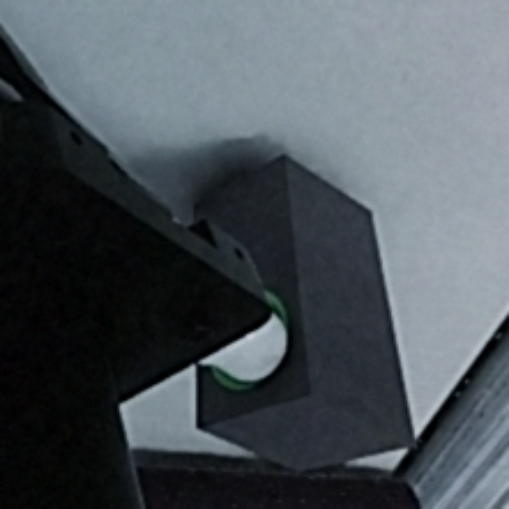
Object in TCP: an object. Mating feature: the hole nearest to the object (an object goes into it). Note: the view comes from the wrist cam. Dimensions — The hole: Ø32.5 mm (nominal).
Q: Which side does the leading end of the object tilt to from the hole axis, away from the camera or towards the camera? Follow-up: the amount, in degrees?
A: 6.5 degrees away
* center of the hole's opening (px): (246, 338)
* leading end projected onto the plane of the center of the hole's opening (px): (262, 350)
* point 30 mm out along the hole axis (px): (184, 307)
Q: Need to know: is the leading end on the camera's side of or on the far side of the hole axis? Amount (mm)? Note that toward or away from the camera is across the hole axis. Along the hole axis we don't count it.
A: 9.2 mm to the camera's side
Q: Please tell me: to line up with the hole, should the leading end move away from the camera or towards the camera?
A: away
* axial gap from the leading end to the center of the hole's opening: 3.6 mm
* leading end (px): (254, 346)
